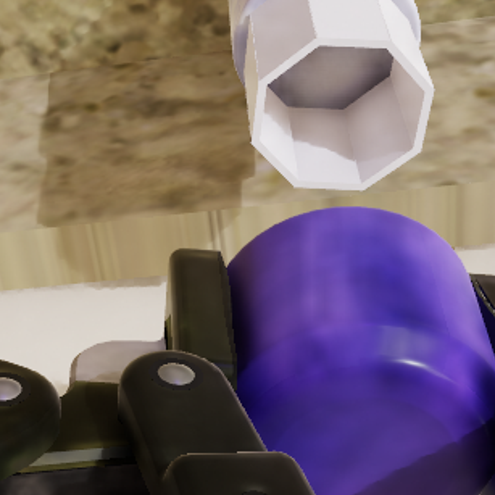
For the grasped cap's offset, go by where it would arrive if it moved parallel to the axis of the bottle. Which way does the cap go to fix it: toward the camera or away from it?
Toward the camera, 4.0 mm.
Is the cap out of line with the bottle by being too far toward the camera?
No
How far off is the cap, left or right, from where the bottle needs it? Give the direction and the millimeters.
6.4 mm left
